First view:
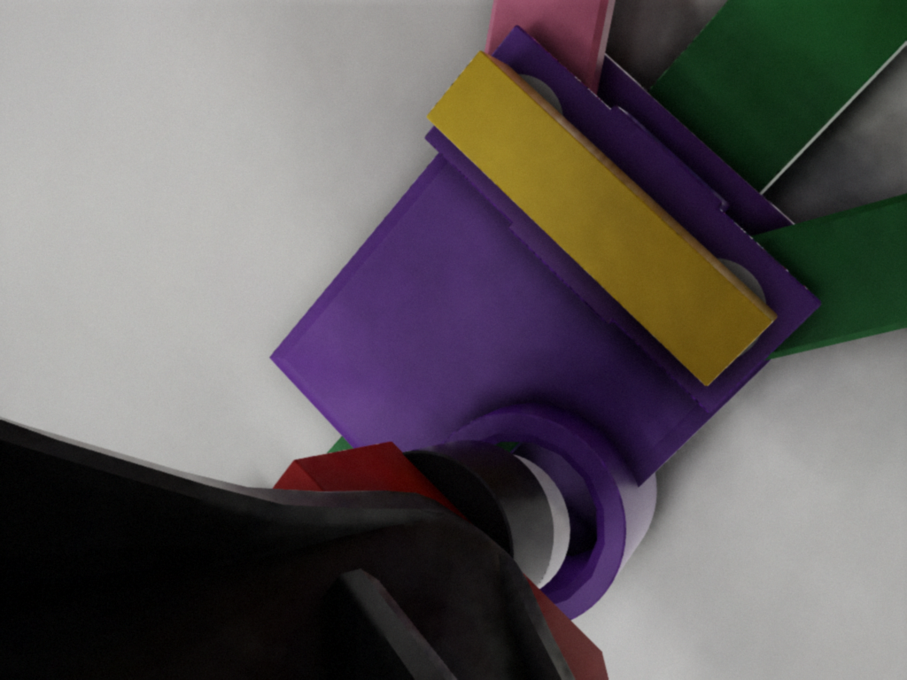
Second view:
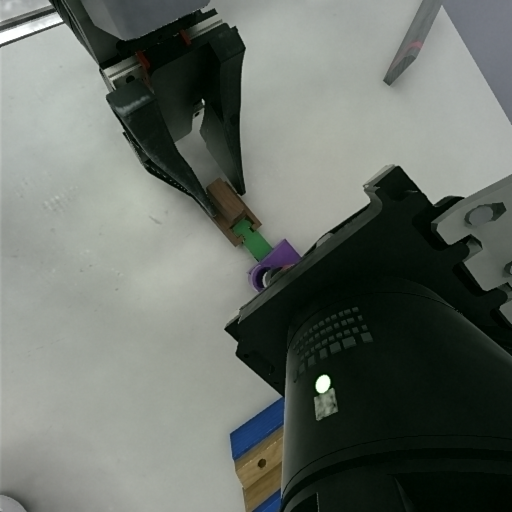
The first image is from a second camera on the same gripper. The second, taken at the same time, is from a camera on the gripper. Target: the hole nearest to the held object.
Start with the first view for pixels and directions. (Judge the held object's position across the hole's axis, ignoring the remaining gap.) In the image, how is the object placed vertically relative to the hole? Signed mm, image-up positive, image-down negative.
+2.2 mm
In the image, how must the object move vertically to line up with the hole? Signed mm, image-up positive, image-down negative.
-2.2 mm
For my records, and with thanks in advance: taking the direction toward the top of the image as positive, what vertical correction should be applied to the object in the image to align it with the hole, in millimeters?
-2.2 mm
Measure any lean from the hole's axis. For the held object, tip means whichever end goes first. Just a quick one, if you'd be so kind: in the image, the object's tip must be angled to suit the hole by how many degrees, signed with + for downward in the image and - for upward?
-4.8°
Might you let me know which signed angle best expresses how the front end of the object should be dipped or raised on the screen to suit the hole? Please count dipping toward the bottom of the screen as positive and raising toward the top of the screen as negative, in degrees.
-4.8°
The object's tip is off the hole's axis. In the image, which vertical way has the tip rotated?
Down
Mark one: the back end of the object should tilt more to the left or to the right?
right
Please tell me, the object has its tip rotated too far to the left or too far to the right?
Too far to the right.
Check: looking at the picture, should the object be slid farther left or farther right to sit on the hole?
Farther left
